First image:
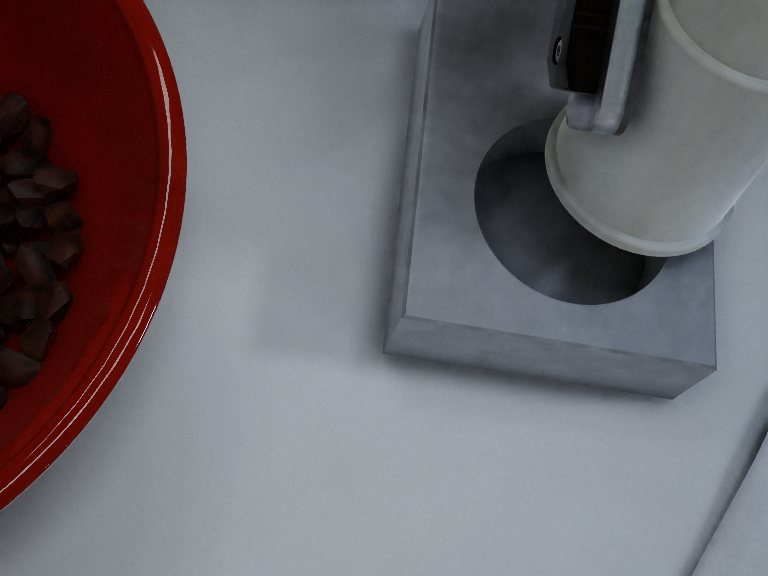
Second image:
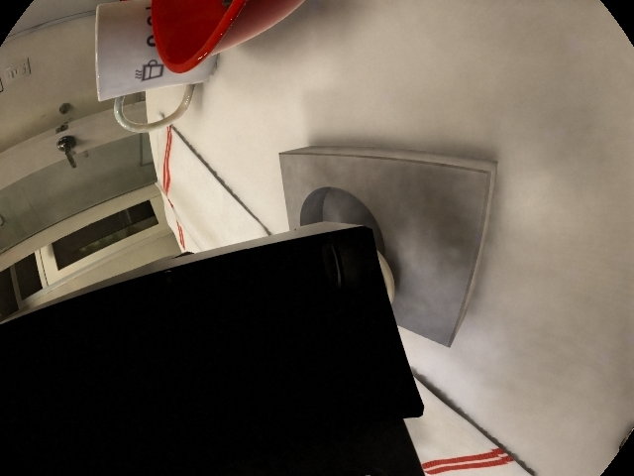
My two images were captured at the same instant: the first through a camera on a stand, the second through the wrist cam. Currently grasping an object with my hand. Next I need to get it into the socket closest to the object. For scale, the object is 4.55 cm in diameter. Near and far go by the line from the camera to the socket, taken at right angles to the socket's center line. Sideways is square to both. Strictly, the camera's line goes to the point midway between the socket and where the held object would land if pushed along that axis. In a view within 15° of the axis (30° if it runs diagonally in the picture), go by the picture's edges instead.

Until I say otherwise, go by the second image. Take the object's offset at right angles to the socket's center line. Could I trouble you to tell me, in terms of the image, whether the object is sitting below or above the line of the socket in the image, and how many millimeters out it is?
Below, 15.3 mm

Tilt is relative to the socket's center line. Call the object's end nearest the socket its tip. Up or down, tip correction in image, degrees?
Down 5°

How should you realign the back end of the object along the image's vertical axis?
Tilt it up

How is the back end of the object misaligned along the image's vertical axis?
Tilted down

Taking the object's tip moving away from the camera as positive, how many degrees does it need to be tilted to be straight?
-5°

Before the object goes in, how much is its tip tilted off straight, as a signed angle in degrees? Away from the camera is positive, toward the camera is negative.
+5°
